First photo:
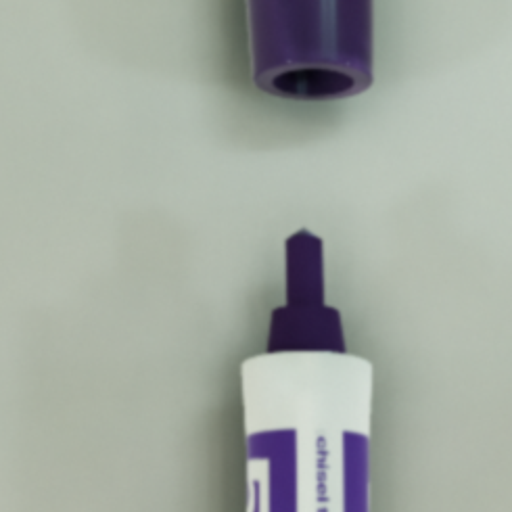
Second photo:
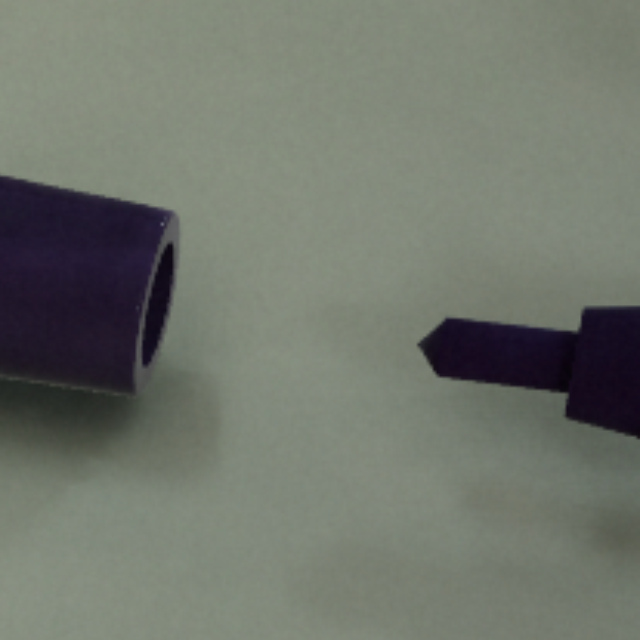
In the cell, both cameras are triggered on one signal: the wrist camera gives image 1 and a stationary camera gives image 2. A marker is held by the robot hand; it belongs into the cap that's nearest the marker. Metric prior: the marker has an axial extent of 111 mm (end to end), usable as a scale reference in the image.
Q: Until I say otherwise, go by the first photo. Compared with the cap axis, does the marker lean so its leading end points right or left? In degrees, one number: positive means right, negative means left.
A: -1
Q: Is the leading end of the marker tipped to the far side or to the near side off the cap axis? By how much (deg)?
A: 4° to the far side
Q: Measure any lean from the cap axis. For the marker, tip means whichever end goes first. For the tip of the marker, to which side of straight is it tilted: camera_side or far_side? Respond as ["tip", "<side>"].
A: ["tip", "far_side"]
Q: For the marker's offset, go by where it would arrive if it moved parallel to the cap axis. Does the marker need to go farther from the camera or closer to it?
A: Farther from the camera, by 2 mm.
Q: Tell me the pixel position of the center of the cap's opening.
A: (313,82)
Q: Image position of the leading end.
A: (303,227)
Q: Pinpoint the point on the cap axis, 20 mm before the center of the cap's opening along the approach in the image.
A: (316,218)
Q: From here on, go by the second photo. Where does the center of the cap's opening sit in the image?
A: (158,305)
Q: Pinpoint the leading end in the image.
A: (417,344)
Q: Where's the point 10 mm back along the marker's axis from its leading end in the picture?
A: (547,359)
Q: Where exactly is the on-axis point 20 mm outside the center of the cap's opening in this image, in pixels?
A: (393,346)
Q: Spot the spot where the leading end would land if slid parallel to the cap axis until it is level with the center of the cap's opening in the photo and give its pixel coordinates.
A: (154,298)
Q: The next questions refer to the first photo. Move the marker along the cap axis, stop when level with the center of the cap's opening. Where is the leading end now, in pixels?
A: (299,76)
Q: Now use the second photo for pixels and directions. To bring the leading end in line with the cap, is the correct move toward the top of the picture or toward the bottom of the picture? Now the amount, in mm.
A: 1 mm down
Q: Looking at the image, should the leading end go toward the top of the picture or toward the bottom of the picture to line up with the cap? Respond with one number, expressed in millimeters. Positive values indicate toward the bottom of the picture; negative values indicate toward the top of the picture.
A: 1
